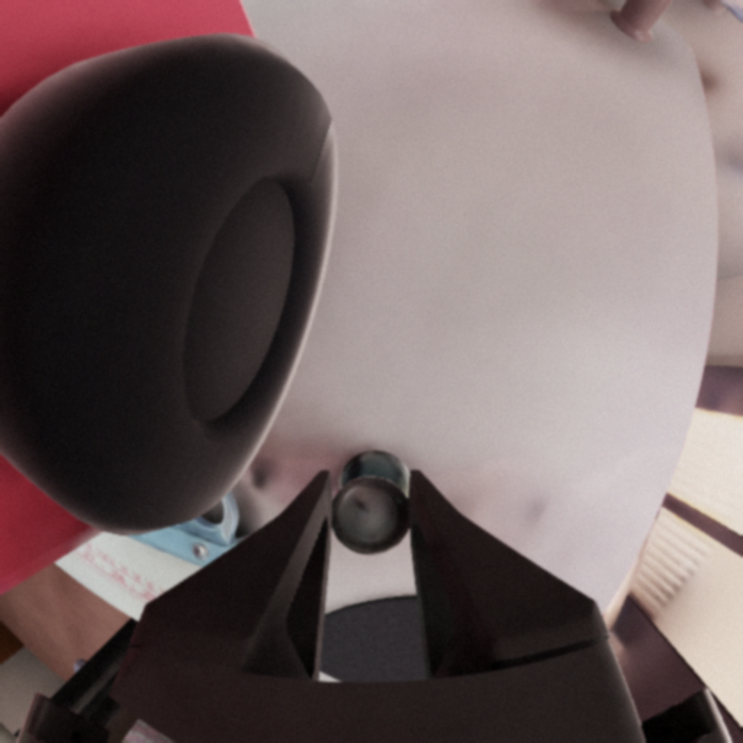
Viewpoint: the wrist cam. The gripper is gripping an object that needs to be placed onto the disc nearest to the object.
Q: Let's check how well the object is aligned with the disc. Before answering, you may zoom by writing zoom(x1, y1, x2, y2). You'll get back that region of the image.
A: zoom(310, 420, 490, 600)
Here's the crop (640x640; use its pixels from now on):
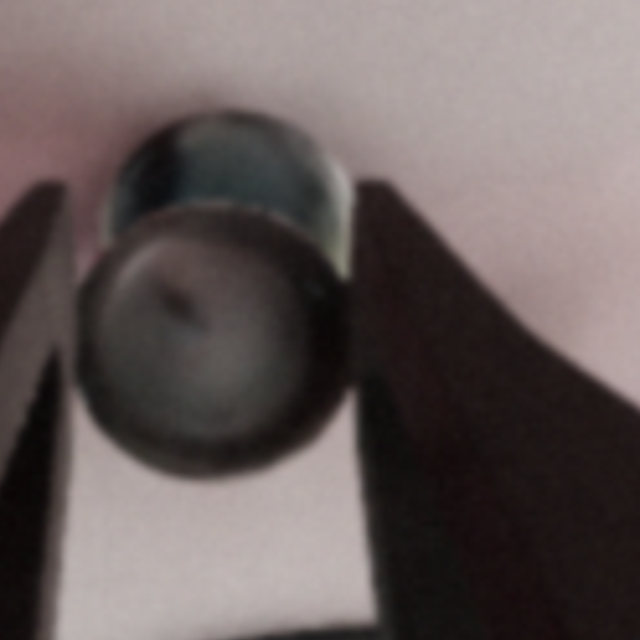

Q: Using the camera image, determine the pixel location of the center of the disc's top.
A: (229, 239)

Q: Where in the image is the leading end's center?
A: (213, 343)

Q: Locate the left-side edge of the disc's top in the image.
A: (102, 219)

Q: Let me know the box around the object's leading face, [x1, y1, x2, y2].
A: [70, 210, 356, 483]

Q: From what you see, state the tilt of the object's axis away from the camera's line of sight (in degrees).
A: 13 degrees

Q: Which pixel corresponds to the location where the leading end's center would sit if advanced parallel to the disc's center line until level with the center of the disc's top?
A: (230, 236)

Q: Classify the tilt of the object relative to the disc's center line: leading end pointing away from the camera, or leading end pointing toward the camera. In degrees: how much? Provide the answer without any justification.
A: Away, 38 degrees

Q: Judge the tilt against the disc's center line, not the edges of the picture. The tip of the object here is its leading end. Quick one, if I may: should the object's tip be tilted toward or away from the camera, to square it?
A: Toward

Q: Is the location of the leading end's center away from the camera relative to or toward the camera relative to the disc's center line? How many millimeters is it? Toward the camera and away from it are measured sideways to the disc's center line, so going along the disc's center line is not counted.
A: Toward, 0.4 mm
